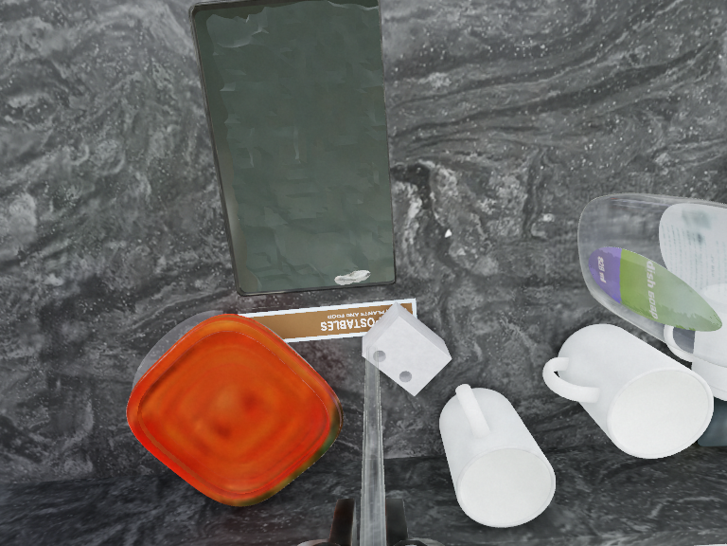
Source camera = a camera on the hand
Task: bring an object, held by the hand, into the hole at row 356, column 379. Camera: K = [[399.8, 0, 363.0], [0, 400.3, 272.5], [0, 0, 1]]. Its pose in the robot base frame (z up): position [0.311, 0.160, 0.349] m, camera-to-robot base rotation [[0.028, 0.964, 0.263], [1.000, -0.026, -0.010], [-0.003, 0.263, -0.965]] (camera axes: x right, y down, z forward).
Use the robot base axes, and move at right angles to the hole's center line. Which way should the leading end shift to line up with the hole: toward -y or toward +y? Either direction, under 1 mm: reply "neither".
+y

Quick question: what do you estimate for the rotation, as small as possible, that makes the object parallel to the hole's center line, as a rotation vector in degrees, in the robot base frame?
[-1, 6, 0]

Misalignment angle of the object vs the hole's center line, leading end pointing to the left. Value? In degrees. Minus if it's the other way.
-1

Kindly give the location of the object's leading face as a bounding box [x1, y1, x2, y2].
[366, 343, 377, 355]

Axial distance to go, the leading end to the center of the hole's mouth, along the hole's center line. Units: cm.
0.4 cm

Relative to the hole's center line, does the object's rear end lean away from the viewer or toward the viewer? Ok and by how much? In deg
toward, 6°

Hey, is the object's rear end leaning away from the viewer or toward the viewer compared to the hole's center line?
toward

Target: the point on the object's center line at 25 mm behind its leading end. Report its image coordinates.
(372, 361)

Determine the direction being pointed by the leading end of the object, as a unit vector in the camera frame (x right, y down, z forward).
[0.02, -0.17, 0.99]

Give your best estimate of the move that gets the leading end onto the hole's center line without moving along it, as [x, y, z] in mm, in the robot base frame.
[8.5, 6.3, 0.0]

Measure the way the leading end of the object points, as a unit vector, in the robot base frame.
[0.10, 0.01, -1.00]

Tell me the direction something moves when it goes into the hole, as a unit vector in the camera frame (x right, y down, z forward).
[0.00, -0.26, 0.96]

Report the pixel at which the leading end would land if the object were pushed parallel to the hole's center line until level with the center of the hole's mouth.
(371, 347)

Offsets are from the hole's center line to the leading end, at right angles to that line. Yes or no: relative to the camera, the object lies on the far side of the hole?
No

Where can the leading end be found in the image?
(372, 349)
